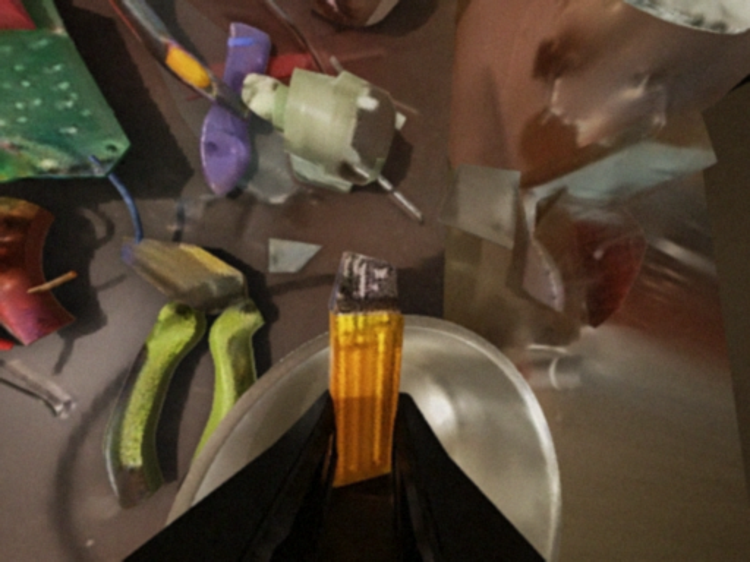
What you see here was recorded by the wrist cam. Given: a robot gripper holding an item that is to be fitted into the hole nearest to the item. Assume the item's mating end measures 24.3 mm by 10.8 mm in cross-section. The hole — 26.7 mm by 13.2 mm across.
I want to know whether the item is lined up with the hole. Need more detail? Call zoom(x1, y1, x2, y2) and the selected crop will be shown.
zoom(230, 210, 570, 550)
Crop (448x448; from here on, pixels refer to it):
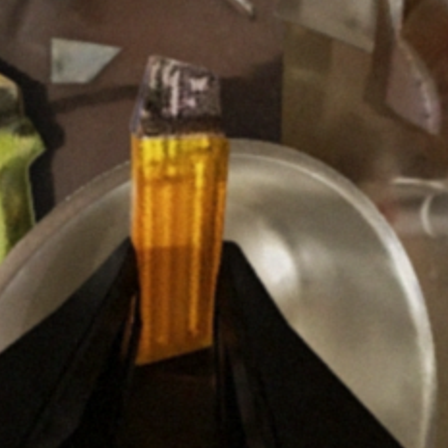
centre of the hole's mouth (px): (176, 349)
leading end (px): (168, 341)
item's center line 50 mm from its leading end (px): (183, 180)
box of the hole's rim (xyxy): [130, 321, 222, 380]
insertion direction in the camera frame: [-0.31, 0.92, 0.25]
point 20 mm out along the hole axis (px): (198, 298)
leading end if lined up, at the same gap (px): (179, 342)
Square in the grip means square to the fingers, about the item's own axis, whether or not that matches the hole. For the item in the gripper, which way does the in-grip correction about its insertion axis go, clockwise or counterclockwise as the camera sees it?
clockwise
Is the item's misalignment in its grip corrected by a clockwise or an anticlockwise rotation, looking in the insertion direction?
Clockwise
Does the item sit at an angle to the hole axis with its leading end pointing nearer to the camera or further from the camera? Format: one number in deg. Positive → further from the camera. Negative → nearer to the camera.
-2
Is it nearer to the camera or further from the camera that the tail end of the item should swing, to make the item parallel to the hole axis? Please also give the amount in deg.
nearer, 2°
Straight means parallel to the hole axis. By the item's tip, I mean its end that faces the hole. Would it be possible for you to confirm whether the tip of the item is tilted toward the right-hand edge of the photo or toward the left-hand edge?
It is tilted toward the right-hand edge.
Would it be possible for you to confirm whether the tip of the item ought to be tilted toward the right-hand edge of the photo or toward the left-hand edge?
It ought to be tilted toward the left-hand edge.
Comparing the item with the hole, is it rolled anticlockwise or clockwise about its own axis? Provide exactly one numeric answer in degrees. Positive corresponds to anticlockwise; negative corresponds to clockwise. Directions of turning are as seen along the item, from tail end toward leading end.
+11
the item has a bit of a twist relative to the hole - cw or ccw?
ccw
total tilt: 14°
